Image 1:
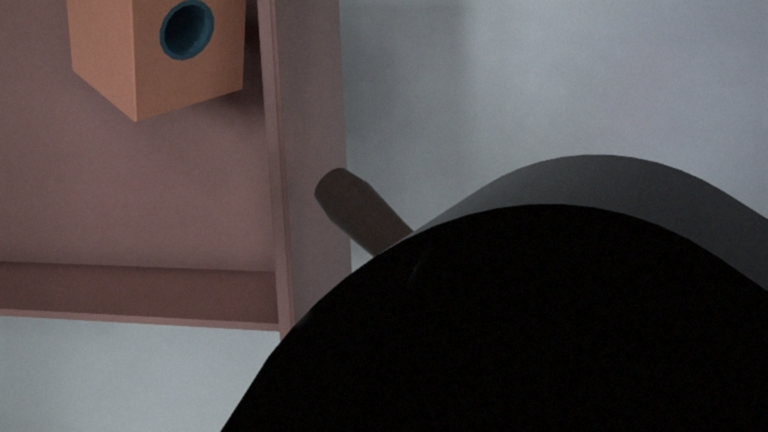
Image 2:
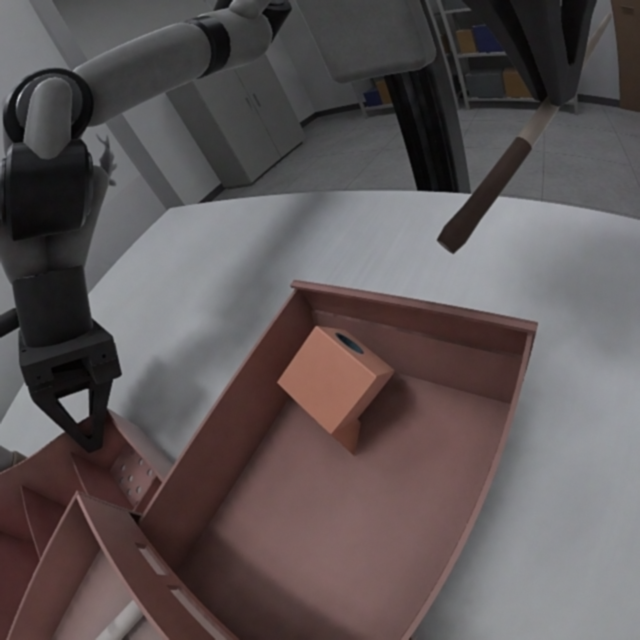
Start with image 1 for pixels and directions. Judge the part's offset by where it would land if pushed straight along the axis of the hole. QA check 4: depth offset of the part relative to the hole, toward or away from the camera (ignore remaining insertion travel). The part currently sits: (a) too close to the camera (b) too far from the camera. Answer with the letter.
b
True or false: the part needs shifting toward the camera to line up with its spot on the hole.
True
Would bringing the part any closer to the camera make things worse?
No
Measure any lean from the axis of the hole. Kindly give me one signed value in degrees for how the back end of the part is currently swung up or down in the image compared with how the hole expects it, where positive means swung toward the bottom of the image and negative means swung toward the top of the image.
+5.8°
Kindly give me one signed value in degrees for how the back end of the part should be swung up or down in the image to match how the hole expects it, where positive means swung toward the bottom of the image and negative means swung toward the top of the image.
-5.8°
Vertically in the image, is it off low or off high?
Low
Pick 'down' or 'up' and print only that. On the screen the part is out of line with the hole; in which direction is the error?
down
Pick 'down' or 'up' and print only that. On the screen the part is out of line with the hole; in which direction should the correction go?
up
